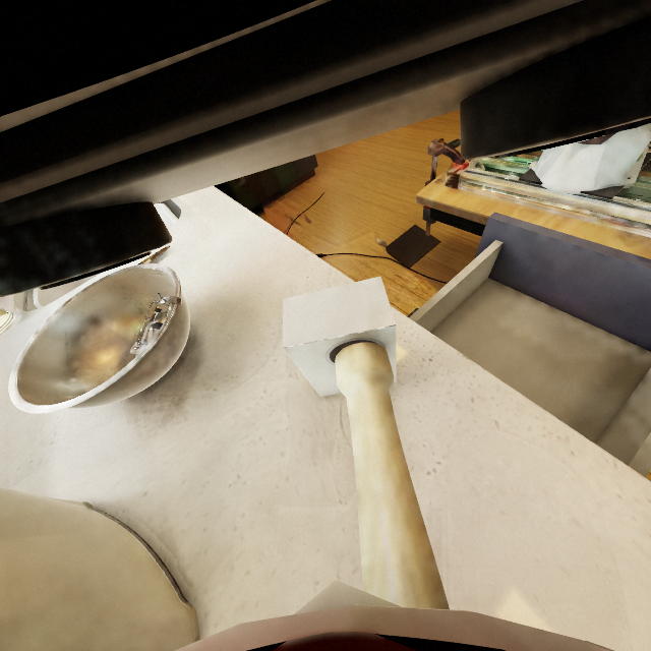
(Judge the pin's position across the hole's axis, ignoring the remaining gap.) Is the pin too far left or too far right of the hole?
right
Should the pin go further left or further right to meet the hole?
left
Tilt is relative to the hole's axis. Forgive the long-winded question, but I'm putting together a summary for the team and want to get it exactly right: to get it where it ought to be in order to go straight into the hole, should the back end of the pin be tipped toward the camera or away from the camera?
Away
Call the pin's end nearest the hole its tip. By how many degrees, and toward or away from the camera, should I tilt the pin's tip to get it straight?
5 degrees, toward the camera.
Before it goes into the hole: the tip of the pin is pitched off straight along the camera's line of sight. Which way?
Away from the lens
